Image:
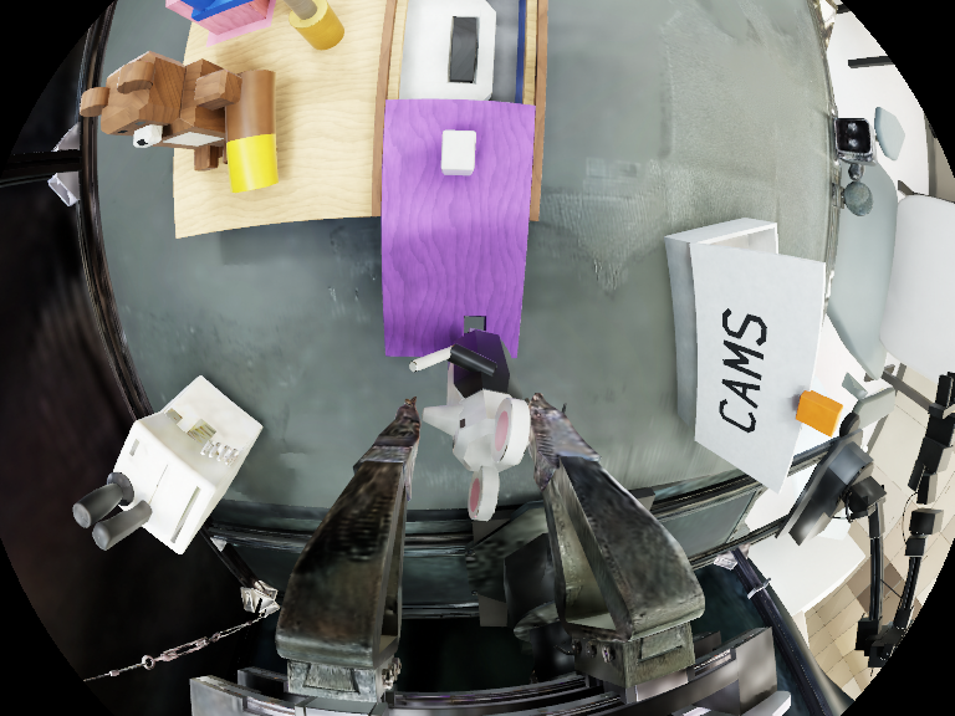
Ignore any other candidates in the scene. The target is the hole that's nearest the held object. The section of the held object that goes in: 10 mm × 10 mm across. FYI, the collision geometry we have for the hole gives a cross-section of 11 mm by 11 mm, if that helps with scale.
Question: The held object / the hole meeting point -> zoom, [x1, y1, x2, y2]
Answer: [400, 290, 530, 420]
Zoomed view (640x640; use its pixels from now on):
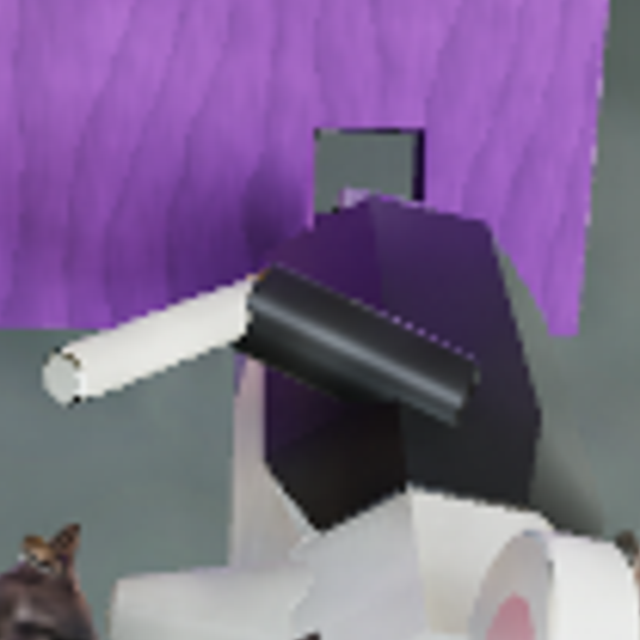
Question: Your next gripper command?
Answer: Tilt the held object's back end 4 degrees closer to the camera, pivoting on its leading end. Turn it 12 degrees counterclockwise, as seen from its back end. Shift the held object 1.5 mm closer to the camera. Then push it straight in.
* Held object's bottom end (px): (374, 225)
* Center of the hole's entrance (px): (367, 182)
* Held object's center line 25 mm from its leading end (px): (389, 339)
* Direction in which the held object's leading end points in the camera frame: [-0.06, -0.47, 0.88]
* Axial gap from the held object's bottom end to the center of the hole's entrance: 9.2 mm
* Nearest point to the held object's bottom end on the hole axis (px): (372, 211)
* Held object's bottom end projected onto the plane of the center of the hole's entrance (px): (369, 195)
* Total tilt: 4 degrees
